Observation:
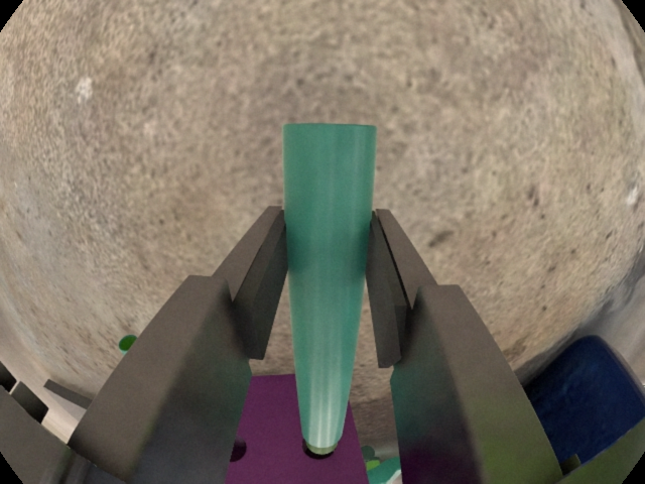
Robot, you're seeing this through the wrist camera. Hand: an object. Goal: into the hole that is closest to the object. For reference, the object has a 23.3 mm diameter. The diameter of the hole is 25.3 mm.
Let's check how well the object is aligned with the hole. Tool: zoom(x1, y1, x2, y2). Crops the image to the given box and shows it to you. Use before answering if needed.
zoom(250, 344, 390, 484)
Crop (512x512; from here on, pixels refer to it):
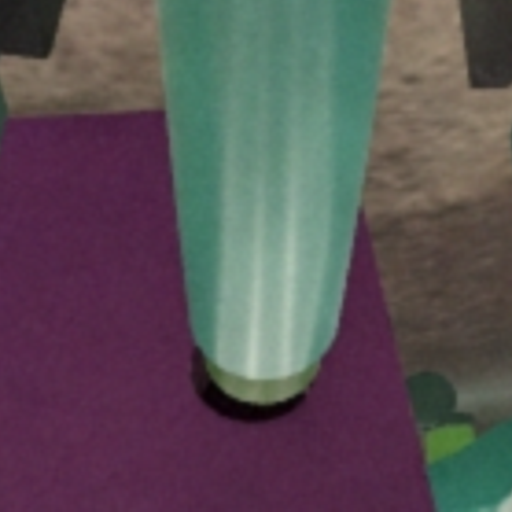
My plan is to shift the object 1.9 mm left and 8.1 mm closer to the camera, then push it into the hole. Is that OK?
Not yet. That move goes the wrong way. Swing the object's back end 2 deg closer to the camera, pivoting on its leading end. Shift the object 1.9 mm left and 8.1 mm farther from the camera. Then push it straight in.
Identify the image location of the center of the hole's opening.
[252, 367]
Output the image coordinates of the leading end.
[262, 355]
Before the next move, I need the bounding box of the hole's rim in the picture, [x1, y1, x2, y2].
[189, 314, 315, 423]
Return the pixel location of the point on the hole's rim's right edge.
[315, 365]
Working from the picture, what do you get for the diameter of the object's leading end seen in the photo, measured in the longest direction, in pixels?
117 px
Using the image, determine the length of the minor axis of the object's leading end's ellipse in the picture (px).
98 px
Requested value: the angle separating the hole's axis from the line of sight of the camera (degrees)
19 deg
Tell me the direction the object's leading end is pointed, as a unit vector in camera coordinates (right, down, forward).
[-0.01, 0.90, 0.43]
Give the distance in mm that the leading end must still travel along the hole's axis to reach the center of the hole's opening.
Unclear from this far: about 21 to 44 mm. A closer look would settle it.
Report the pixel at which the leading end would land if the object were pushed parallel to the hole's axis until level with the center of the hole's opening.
[262, 402]
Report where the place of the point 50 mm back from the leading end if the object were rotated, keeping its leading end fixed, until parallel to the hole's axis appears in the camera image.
[262, 237]
